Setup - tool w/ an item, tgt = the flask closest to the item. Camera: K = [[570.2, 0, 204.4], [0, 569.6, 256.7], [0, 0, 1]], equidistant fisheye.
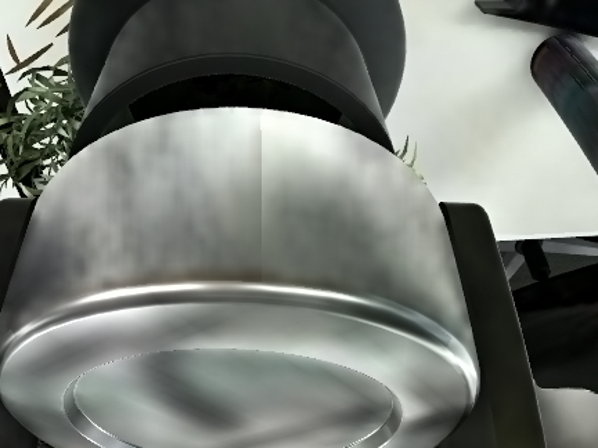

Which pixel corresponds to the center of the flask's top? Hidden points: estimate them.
(232, 205)
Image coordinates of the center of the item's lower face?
(237, 274)
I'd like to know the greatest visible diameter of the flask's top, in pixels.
337 px
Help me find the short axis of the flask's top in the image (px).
253 px
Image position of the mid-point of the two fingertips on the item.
(241, 221)
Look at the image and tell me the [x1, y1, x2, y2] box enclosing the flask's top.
[65, 55, 402, 308]
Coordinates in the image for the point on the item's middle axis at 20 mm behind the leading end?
(232, 410)
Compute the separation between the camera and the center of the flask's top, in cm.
8.3 cm
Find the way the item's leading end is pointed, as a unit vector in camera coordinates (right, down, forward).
[0.06, -0.78, 0.62]
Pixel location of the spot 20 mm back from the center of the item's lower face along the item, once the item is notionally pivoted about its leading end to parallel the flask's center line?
(233, 404)
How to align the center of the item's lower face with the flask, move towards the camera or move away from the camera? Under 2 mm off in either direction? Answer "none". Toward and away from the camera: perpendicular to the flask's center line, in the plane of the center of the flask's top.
towards
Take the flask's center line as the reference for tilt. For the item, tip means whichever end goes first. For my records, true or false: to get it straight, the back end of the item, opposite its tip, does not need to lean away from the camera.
True
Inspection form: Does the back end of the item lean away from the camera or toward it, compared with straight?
The back end leans 4° away from the camera.
